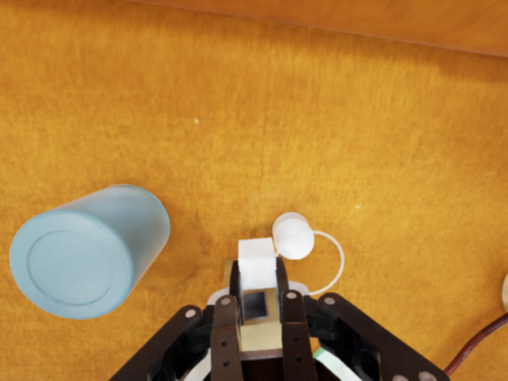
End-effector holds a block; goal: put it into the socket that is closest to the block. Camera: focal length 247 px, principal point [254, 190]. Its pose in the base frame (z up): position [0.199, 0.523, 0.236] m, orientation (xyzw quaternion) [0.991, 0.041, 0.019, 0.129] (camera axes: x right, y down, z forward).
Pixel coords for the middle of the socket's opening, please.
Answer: [248, 305]

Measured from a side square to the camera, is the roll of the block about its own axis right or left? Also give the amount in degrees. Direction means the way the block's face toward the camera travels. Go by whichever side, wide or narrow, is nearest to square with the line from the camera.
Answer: 0 deg

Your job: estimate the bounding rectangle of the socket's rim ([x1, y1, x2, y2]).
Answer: [230, 291, 267, 321]

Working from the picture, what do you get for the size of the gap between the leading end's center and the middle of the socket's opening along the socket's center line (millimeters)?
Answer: 23.8 mm

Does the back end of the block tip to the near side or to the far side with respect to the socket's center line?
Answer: near side

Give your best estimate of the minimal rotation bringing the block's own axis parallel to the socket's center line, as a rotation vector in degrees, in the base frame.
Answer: [-8, -2, 4]

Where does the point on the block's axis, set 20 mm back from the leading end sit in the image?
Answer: [256, 253]

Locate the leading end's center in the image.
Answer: [258, 276]

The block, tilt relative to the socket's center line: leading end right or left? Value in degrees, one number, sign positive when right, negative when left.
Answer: -4

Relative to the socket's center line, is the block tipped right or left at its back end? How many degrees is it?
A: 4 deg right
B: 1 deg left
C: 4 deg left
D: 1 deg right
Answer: A

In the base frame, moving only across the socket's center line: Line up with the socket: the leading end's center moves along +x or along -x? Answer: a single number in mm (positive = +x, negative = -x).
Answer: -10.8

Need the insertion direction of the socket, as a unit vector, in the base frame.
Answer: [0.23, -0.97, 0.00]

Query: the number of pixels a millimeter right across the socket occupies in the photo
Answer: 1.3

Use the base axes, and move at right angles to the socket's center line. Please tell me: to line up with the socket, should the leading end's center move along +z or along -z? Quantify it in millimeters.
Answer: 0.0 mm

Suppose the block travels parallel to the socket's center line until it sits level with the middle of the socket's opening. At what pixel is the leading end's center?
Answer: [262, 303]

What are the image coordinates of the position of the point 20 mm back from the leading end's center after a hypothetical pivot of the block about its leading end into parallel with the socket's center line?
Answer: [254, 251]

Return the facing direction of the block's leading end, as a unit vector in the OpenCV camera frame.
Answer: [0.07, 0.91, 0.40]

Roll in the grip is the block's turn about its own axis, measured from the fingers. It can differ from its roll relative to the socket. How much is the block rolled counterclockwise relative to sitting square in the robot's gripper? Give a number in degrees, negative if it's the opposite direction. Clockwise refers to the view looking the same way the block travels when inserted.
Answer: 1
